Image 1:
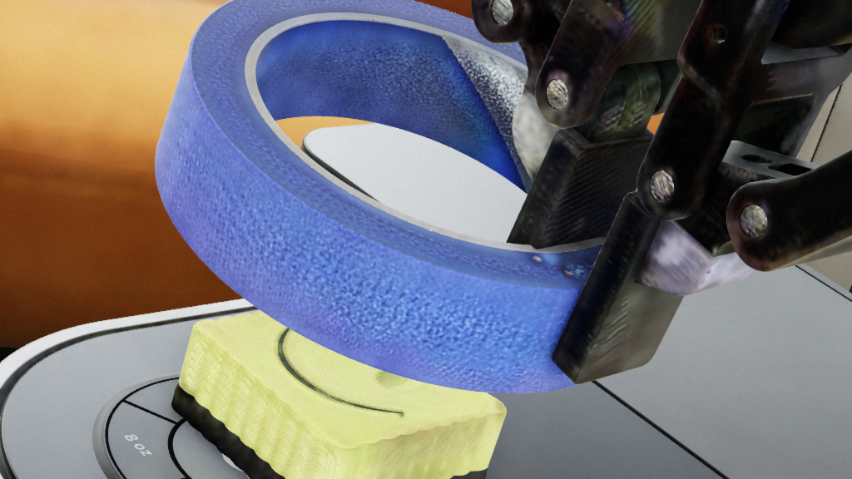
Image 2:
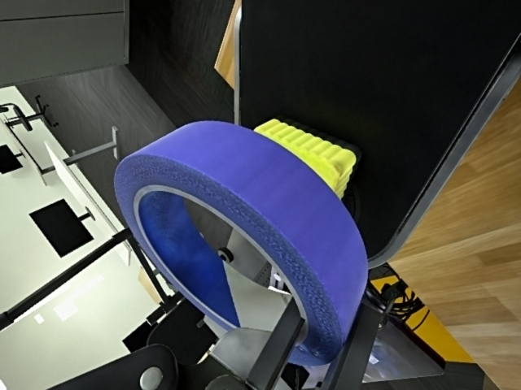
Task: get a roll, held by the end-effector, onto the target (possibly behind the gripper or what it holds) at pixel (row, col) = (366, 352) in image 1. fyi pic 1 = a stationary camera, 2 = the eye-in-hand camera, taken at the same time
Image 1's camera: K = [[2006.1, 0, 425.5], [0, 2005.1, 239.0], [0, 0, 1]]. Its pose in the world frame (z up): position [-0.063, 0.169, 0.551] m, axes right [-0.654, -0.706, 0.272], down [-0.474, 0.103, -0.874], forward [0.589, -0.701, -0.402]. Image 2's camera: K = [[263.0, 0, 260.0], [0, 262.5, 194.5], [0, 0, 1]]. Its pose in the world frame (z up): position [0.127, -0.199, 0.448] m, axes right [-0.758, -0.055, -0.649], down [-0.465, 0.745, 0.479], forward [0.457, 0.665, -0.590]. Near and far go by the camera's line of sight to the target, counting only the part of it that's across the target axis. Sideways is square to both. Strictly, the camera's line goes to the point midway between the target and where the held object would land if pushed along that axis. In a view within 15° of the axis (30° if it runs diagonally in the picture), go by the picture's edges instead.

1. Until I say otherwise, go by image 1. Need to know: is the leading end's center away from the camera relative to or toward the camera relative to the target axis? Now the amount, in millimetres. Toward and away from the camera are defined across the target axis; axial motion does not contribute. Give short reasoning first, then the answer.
Image 1: leading end at (405, 225), target at (352, 366)
Image 2: leading end at (246, 232), target at (287, 185)
Let g be the gap along the axis, d the offset away from image 1's camera, and s the offset to the right in image 1
s ≈ 2.0 mm
In image 1 it looks 29.9 mm out along the axis: 0.88 g + 0.47 d = 29.9
In image 2 it looks 5.4 mm across the axis (down is positive): -0.96 d + 0.29 s = 5.4
Solving: g = 36.7 mm, d = -5.0 mm
=> toward, 5.0 mm

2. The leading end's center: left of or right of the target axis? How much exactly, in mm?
right, 2.0 mm

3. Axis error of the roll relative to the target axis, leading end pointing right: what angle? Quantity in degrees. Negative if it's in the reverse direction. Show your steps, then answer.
Leading end at (405, 225)
20 mm back along its center line: (439, 143)
If it were straight, that would be at (432, 135)
The difference has a component of 8.6 px right
At about 5.14 px/mm, that's 8.6 / 5.14 = 1.7 mm
Its back end leans asin(1.7 / 20) = 5° that way, so its leading end points left
=> -5

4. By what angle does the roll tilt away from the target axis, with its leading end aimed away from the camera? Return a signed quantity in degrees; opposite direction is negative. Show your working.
If it were straight, the roll would be seen about 66° from end-on
It's seen about 60° from end-on
Its back end leans 66 - 60 = 6° toward the camera, so its leading end points away from the camera
=> 6

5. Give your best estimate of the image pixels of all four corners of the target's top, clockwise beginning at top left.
(184, 320), (361, 291), (517, 411), (340, 453)

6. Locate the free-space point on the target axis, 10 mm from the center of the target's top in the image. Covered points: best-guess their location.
(364, 325)

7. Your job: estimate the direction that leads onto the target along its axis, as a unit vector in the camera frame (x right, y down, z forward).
[-0.27, 0.87, 0.40]

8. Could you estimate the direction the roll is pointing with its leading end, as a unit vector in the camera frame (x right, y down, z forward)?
[-0.34, 0.80, 0.50]

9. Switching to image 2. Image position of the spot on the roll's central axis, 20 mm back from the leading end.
(217, 266)

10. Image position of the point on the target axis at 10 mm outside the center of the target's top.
(275, 194)

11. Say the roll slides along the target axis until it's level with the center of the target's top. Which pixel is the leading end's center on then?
(294, 193)

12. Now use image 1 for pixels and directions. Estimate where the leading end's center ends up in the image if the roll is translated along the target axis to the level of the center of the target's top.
(358, 380)

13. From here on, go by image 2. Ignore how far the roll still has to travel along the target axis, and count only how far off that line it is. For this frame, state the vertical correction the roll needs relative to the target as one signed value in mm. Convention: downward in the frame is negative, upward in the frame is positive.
+5.5 mm

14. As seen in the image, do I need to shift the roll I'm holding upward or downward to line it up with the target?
upward
